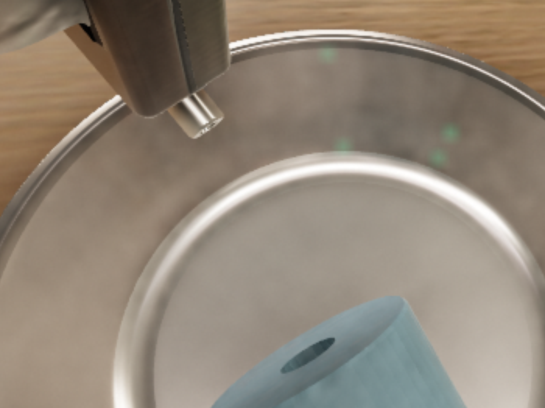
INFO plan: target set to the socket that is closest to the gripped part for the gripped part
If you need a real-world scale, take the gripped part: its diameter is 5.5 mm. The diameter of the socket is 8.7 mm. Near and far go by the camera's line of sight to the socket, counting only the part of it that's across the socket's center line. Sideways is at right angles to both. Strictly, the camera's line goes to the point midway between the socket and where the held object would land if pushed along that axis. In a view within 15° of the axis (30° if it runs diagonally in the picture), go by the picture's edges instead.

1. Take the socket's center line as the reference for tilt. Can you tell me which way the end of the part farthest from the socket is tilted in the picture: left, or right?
Left
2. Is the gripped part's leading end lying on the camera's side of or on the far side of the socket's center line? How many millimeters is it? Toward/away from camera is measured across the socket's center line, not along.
Far side, 0.2 mm
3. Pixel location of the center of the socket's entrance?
(307, 355)
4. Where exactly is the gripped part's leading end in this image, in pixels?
(208, 127)
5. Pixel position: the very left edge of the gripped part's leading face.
(191, 139)
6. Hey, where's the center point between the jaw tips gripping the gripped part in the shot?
(147, 51)
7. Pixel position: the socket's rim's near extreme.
(311, 361)
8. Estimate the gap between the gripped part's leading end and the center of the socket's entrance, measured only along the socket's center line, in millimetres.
34.9 mm
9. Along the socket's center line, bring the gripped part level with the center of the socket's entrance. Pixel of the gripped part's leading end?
(332, 339)
